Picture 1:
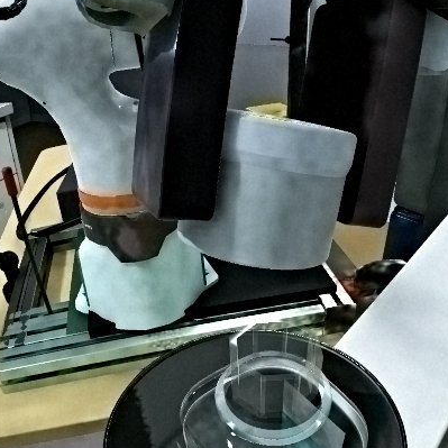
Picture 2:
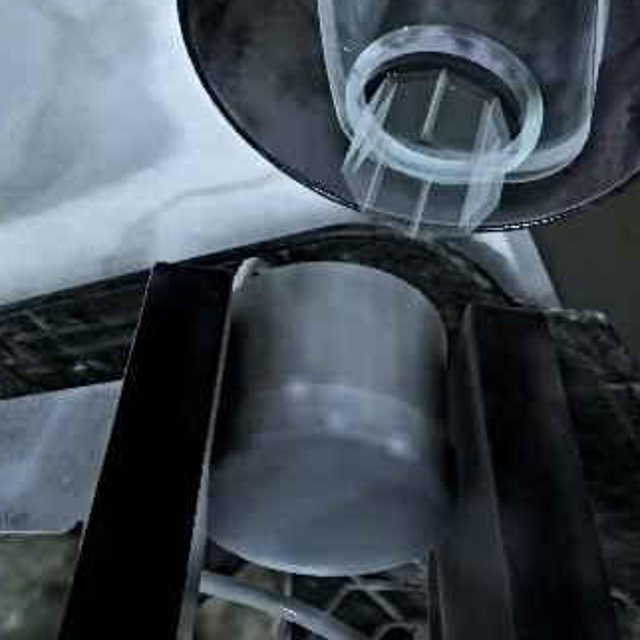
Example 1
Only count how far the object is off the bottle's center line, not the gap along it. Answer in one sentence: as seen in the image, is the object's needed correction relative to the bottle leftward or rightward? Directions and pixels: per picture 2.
Its needed correction is rightward.
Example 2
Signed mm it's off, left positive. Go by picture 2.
4 mm
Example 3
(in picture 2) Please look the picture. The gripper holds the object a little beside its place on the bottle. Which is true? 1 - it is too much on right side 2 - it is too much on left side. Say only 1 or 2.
2
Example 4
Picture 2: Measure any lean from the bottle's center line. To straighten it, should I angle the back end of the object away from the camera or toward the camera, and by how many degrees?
Away from the camera, 8 degrees
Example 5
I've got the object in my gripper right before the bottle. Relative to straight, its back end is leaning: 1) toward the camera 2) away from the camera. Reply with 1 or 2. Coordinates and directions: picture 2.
1
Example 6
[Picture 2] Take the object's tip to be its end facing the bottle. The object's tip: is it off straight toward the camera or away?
Away, by 8°.
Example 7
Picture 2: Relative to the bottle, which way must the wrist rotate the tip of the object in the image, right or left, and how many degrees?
Right, 13 degrees
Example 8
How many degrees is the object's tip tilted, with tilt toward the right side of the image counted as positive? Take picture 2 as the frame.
-13°
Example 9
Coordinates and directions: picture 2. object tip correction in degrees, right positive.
13
